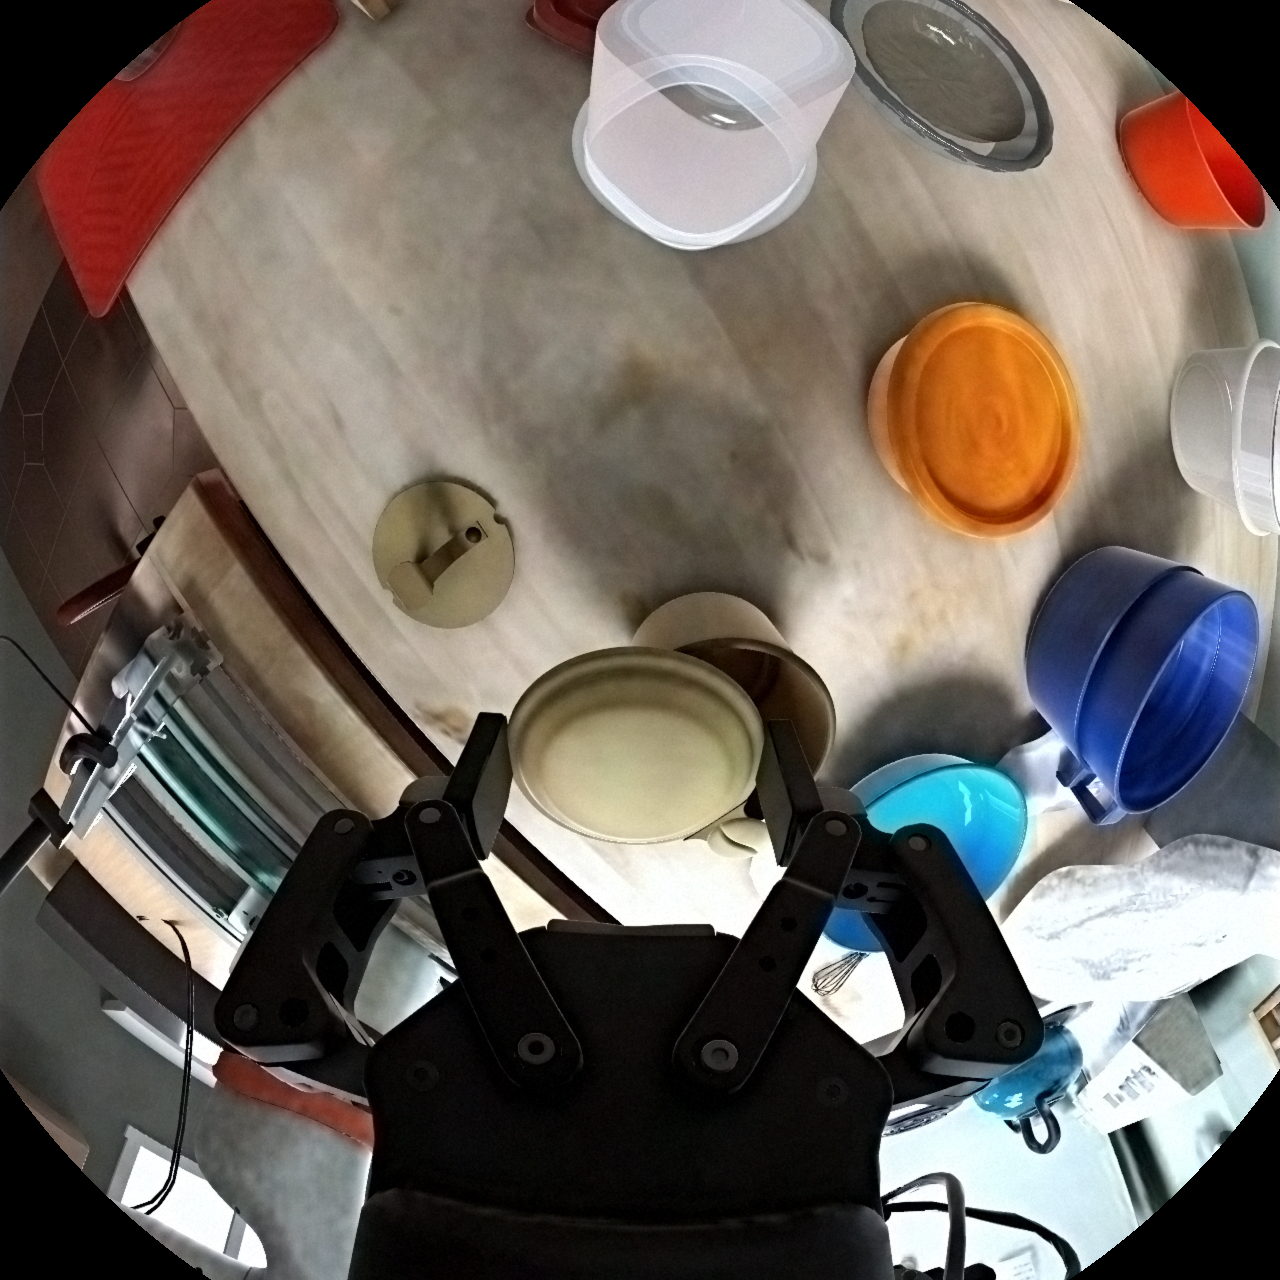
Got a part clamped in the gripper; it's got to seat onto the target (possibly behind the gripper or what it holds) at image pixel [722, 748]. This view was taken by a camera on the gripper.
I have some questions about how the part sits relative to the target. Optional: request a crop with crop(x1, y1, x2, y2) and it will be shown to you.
crop(200, 370, 850, 1020)
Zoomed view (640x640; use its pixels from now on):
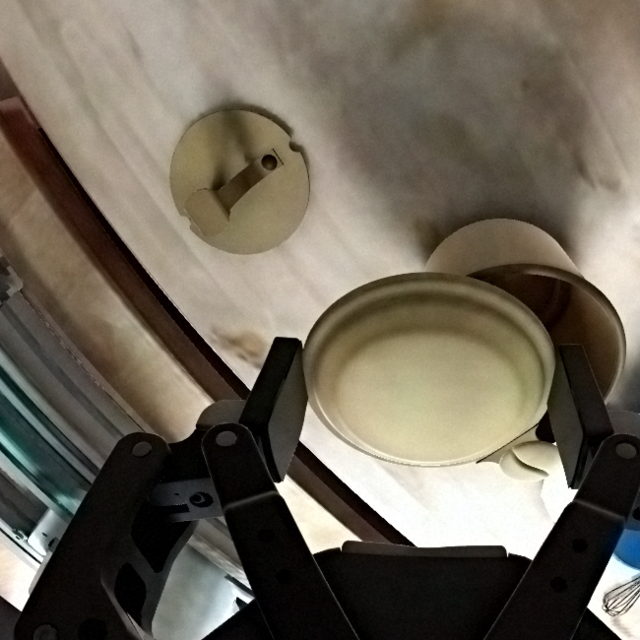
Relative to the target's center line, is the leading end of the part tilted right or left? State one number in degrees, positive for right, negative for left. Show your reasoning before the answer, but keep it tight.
Leading end at (428, 382)
10 mm back along its center line: (428, 406)
If it were straight, that would be at (428, 404)
The difference has a component of 0.5 px left
At about 3.6 px/mm, that's 0.5 / 3.6 = 0.1 mm
Its back end leans asin(0.1 / 10) = 1° that way, so its leading end points right
Answer: 1
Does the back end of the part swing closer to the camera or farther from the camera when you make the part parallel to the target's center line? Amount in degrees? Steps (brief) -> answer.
If it were straight, the part would be seen about 38° from end-on
It's seen about 43° from end-on
Its back end leans 43 - 38 = 5° farther from the camera, so its leading end points closer to the camera
Answer: closer, 5 degrees
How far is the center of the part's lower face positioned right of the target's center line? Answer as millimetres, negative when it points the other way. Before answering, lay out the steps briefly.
Leading end at (428, 382), target at (514, 373)
Gap along the axis ≈ 3.5 mm
Pushed straight on, it lands at (428, 375)
Its miss has a component of 86.0 px left
Scale that way ≈ 3.36 px/mm
Offset = 86.0 / 3.36 = 25.6 mm
Answer: -25.6
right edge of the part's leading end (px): (556, 369)
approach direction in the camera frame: [0.00, -0.43, 0.90]
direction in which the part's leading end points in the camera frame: [0.00, -0.50, 0.87]
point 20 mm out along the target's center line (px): (524, 417)
